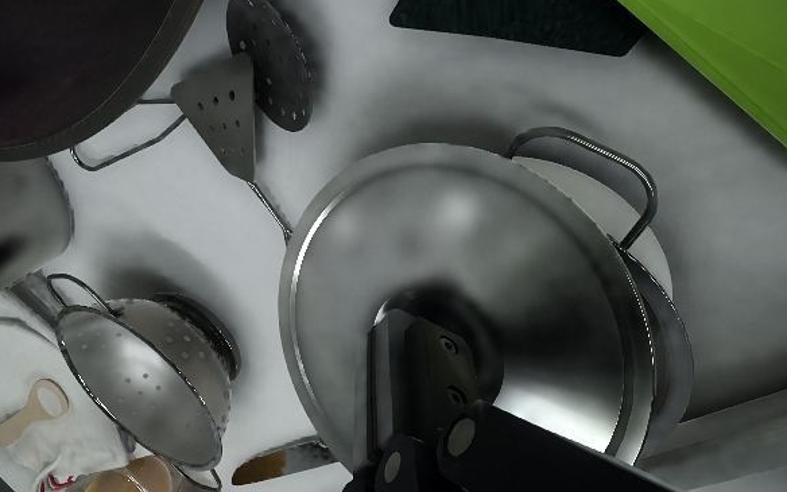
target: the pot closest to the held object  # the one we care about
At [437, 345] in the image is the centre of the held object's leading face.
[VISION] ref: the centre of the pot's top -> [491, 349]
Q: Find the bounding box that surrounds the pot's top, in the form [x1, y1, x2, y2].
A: [332, 190, 693, 475]
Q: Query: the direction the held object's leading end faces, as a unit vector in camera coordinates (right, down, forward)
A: [0.52, -0.16, 0.84]
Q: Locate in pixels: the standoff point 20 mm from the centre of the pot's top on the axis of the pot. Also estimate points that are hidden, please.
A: [470, 402]
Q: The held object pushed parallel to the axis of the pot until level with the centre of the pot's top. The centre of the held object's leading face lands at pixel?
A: [459, 301]
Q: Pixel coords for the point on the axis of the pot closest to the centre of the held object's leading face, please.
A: [472, 396]
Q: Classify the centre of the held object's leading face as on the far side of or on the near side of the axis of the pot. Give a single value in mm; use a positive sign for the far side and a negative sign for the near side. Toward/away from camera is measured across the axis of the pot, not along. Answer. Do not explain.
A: -11
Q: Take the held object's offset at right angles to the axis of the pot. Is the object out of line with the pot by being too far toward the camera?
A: Yes
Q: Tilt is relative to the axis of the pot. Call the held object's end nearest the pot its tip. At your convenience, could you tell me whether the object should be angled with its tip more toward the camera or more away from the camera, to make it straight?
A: Toward
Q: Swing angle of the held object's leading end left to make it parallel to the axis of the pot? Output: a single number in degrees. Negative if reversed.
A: 12.3
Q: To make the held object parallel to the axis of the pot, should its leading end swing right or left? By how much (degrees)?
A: Left, 12.3 degrees
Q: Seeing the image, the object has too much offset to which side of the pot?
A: The left
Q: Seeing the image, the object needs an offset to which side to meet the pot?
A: The right
